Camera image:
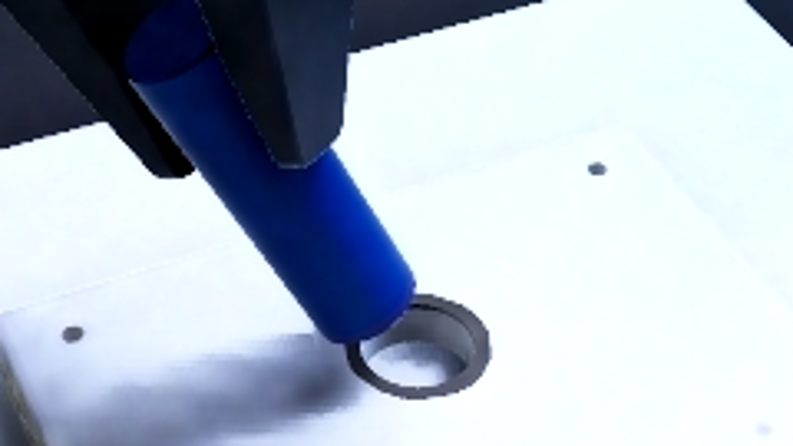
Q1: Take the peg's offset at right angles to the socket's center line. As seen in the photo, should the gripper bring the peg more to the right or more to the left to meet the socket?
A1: It should bring it more to the right.
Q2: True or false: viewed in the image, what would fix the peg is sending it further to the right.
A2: True
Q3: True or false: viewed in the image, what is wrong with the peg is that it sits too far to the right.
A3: False
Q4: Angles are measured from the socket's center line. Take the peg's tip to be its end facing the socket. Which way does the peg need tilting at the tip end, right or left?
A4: Left
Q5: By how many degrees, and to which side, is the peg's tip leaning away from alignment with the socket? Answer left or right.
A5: 26 degrees, right
